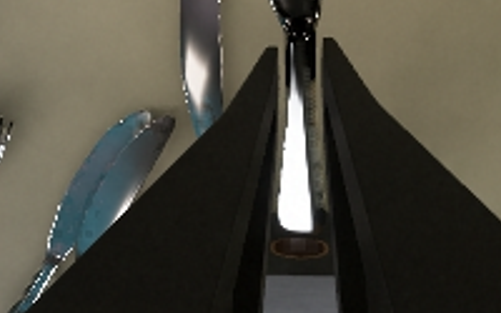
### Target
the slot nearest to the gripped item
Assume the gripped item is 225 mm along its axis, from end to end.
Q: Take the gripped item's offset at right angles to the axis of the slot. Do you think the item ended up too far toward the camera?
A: No
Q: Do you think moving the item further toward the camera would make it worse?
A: No
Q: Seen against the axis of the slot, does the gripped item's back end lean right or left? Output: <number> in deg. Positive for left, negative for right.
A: -1
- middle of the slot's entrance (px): (299, 247)
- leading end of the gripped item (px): (301, 232)
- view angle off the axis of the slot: 19°
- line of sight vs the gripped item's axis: 20°
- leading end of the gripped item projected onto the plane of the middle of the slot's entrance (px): (301, 233)
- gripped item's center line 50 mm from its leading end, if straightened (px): (298, 166)
